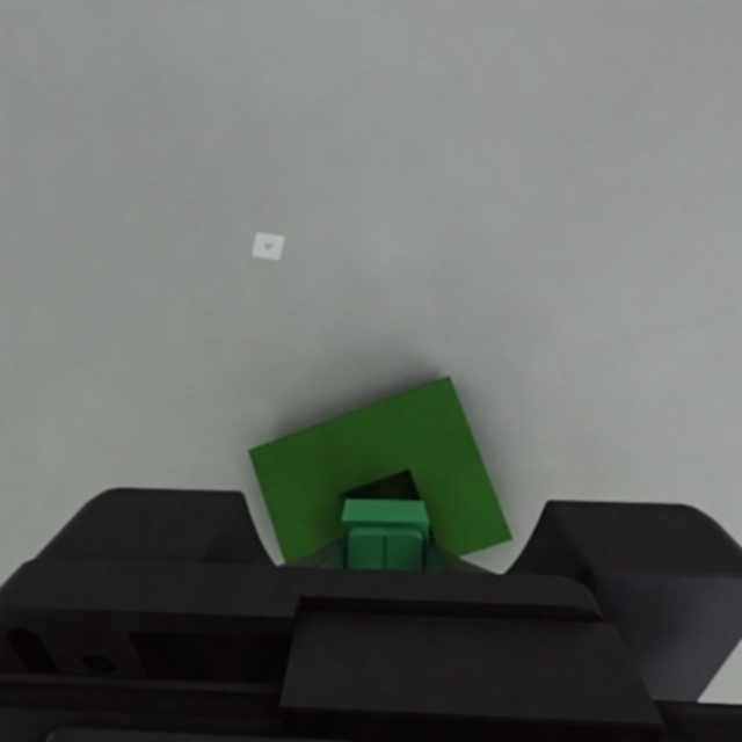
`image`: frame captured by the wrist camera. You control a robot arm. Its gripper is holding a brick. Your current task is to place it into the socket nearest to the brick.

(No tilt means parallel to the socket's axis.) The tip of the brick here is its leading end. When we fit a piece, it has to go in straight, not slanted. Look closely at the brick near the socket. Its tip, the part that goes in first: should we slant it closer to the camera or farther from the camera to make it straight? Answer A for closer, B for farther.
B

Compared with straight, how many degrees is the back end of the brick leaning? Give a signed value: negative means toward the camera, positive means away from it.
+6°

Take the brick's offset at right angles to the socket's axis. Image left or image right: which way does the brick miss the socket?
Image right

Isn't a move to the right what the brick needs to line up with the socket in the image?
No

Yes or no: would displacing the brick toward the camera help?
Yes

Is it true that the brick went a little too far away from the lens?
Yes

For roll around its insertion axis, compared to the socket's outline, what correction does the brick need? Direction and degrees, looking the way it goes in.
Counterclockwise 22°

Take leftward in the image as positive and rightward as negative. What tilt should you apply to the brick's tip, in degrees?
-7°

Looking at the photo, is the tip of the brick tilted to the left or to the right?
To the left.
